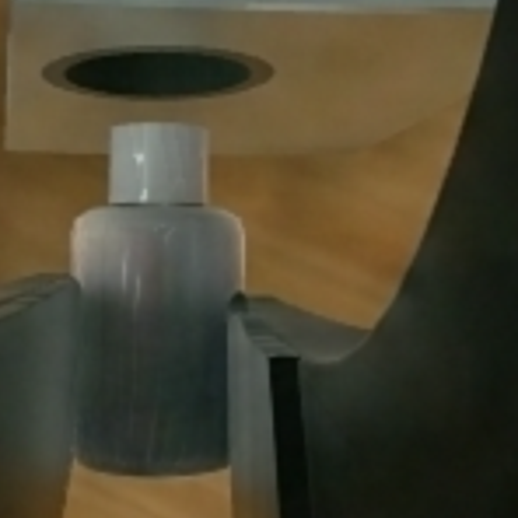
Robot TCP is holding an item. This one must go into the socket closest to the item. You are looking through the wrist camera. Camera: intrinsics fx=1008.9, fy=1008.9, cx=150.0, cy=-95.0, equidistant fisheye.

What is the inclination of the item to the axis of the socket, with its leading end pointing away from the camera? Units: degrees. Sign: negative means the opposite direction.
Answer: -4

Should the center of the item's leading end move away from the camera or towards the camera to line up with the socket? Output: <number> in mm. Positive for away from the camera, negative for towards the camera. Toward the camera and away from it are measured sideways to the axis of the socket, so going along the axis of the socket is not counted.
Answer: -4
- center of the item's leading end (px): [158, 128]
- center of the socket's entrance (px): [158, 76]
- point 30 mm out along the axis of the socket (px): [160, 328]
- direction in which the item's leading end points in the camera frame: [0.01, -0.94, 0.34]
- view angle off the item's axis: 83 degrees
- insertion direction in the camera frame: [-0.01, -0.92, 0.40]
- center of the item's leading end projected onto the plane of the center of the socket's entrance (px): [158, 83]
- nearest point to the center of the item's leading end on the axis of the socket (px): [158, 122]
